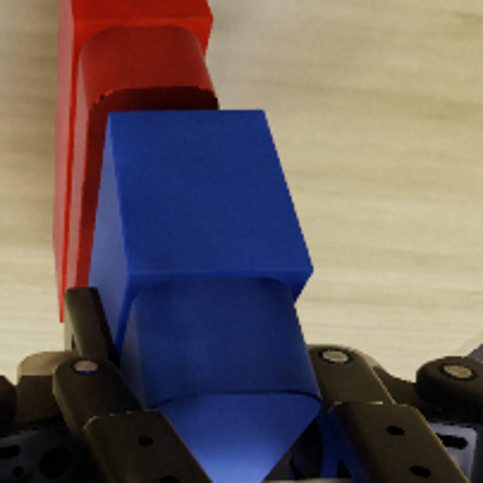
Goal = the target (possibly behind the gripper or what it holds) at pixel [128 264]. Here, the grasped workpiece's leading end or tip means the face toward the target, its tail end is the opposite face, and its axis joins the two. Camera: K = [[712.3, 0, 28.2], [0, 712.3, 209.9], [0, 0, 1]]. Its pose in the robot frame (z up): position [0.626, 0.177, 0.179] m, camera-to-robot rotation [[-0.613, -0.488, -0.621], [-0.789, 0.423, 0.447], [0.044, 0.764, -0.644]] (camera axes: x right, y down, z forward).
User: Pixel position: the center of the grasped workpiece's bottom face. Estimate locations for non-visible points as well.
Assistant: [146, 279]
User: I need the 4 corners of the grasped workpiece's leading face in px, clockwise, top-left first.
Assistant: [108, 111], [265, 108], [168, 377], [76, 379]
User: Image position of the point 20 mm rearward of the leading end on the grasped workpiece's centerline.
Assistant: [156, 347]
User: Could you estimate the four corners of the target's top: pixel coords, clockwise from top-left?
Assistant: [88, 87], [229, 82], [152, 370], [67, 374]
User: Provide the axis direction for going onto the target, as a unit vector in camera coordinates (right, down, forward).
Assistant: [-0.04, -0.76, 0.64]
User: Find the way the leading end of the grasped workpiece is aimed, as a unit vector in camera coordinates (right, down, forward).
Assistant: [-0.02, -0.79, 0.61]
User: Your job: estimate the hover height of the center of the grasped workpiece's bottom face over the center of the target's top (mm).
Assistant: 4 mm
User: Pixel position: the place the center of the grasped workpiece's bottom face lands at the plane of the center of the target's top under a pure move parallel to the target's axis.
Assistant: [144, 268]
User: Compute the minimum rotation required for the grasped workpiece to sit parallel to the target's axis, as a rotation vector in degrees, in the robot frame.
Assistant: [3, 1, 0]
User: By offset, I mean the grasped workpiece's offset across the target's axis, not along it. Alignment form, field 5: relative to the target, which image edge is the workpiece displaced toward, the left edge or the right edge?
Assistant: Right edge
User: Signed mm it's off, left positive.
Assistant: -4 mm
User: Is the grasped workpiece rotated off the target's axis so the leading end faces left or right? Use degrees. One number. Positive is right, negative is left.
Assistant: 2
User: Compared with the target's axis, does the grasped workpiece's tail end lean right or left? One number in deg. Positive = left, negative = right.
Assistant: 2
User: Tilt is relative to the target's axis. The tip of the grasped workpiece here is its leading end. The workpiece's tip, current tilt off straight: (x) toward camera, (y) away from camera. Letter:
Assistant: x
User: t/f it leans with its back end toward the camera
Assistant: false
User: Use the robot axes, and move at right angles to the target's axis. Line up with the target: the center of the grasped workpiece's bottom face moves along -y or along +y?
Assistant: +y
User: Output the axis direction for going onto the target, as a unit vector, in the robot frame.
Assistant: [0.00, 0.00, -1.00]
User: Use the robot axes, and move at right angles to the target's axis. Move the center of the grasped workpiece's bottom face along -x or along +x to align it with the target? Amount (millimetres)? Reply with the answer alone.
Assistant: +x, 4 mm
